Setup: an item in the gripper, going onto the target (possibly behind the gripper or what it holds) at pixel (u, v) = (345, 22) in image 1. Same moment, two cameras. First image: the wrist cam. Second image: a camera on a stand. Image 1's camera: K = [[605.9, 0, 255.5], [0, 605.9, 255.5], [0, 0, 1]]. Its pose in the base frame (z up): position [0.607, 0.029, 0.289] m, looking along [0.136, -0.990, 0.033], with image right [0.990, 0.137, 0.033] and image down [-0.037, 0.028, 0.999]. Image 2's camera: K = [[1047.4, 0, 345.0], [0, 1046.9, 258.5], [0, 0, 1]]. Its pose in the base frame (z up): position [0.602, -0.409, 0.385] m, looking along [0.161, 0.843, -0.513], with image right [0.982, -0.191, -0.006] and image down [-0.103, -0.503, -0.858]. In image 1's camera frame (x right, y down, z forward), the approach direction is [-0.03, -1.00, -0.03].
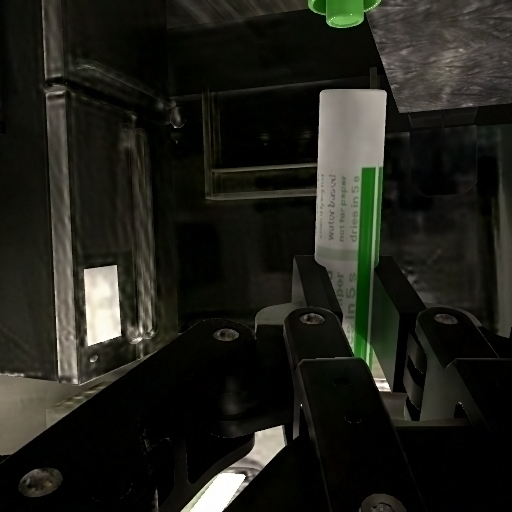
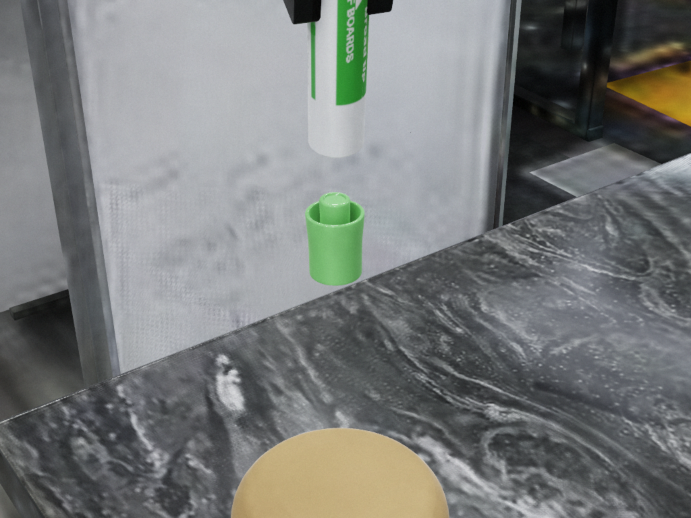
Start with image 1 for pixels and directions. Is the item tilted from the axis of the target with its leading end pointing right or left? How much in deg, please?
right, 4°
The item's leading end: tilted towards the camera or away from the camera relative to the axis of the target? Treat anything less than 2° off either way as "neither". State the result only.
towards
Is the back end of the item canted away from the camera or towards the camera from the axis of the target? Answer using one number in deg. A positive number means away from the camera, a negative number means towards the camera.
10
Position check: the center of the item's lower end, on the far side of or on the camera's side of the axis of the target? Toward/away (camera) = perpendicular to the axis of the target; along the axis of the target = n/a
camera's side
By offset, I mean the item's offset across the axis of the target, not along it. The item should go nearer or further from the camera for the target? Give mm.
Further, 2 mm.
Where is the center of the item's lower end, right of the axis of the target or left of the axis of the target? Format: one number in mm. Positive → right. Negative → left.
2
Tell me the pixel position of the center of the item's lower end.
(353, 90)
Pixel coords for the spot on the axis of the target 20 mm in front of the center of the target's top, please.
(347, 100)
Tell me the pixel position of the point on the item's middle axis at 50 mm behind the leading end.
(345, 278)
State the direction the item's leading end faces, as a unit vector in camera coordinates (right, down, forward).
[0.01, -0.98, -0.22]
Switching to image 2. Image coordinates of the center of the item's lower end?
(336, 142)
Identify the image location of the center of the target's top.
(334, 198)
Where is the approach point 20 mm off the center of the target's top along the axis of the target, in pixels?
(333, 139)
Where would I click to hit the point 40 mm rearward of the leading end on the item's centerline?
(337, 25)
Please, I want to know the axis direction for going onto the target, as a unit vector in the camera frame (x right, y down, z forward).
[0.01, 0.86, 0.51]
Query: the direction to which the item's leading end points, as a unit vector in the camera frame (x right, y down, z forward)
[-0.02, 0.75, 0.67]
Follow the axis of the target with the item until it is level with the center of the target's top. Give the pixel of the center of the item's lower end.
(336, 195)
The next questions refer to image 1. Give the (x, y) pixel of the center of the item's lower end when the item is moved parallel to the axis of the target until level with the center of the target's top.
(351, 19)
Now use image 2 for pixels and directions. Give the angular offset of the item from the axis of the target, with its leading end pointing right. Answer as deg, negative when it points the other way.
-1
